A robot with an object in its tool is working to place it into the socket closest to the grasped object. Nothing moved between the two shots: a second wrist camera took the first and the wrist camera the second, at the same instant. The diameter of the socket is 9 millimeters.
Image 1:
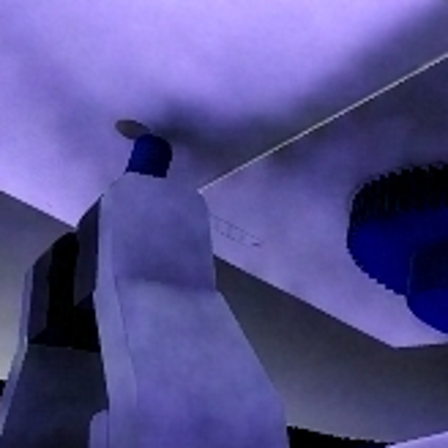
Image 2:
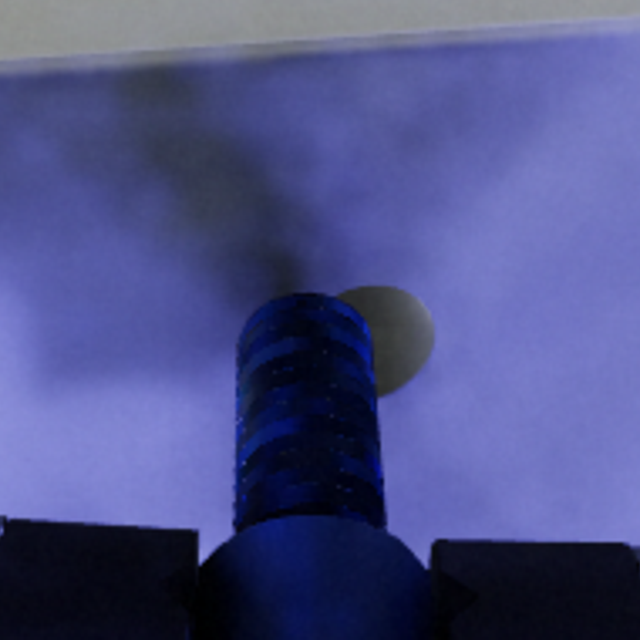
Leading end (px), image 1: (154, 147)
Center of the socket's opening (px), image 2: (366, 345)
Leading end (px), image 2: (304, 340)
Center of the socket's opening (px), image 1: (135, 131)
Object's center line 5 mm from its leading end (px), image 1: (147, 166)
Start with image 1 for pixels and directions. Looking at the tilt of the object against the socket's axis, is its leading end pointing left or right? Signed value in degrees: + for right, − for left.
-1
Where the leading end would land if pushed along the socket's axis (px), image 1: (159, 132)
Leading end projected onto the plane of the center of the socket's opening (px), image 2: (293, 303)
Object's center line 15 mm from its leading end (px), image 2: (307, 529)
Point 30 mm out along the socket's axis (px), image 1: (82, 265)
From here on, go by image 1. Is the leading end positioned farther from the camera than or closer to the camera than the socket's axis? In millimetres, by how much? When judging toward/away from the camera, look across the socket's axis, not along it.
3.7 mm closer
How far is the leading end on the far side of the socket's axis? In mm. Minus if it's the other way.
-3.7
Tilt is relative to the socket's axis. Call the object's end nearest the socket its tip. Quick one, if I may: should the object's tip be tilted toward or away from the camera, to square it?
Toward
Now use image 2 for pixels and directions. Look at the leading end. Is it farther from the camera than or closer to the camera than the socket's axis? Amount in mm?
5.1 mm closer
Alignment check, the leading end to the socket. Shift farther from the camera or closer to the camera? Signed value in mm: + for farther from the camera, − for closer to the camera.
5.1
